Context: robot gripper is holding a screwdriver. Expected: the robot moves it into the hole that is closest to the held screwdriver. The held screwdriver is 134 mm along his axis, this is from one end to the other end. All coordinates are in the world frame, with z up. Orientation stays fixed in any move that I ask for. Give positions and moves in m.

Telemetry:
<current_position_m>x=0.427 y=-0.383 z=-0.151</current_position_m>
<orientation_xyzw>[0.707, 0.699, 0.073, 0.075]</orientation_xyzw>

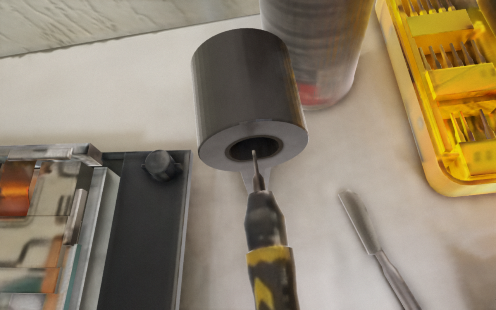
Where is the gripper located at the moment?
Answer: x=0.427 y=-0.383 z=-0.151

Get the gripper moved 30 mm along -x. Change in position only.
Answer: x=-0.030 y=0.000 z=0.000

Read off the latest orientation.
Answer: [0.707, 0.699, 0.073, 0.075]
